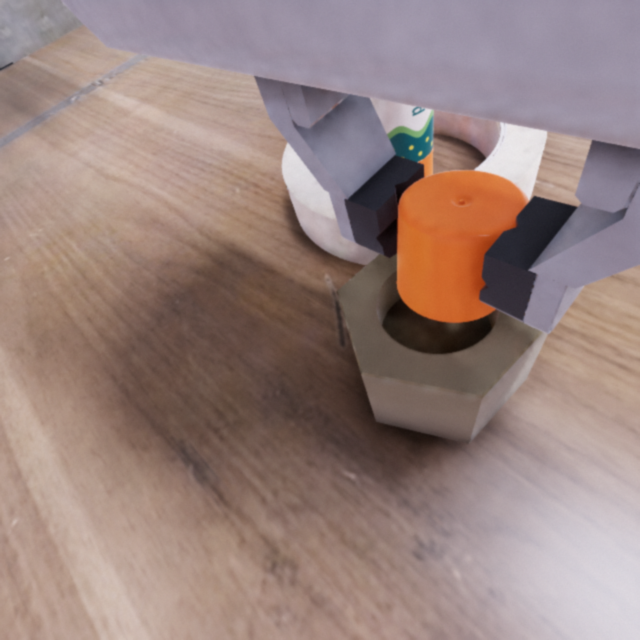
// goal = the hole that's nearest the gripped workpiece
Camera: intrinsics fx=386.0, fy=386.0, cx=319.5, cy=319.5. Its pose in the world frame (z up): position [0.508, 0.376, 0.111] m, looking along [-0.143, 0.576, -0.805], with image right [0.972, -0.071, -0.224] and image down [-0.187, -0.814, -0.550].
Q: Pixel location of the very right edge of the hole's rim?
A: (499, 304)

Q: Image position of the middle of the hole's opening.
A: (435, 302)

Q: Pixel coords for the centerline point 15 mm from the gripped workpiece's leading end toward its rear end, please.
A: (456, 235)

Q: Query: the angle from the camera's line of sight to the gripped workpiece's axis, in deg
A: 47

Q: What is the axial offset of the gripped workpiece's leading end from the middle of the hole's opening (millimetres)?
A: 7.7

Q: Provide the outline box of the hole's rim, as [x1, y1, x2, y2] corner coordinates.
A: [376, 258, 499, 354]

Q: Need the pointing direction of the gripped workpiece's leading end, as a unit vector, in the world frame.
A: [-0.09, -0.12, -0.99]

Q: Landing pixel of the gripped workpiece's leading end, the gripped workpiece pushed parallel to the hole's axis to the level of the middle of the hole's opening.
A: (448, 301)

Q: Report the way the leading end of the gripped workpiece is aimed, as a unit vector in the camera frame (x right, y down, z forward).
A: [0.14, 0.66, 0.74]

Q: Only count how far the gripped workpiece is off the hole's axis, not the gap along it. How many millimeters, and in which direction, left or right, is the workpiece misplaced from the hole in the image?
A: 3.3 mm, right

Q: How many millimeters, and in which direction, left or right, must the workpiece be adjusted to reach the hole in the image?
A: 3.3 mm, left

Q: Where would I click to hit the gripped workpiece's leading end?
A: (449, 283)

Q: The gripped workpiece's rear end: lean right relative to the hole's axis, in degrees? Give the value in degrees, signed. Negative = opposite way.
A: 3

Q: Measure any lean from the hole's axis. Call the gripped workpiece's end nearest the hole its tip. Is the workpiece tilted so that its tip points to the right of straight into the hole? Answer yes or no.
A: no

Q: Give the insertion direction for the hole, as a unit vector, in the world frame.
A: [0.00, 0.00, -1.00]

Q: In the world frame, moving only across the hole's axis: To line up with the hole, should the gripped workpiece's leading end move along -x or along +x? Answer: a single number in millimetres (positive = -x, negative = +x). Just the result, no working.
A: 3.3

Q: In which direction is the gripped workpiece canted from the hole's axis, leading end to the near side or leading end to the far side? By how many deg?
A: 8° to the near side
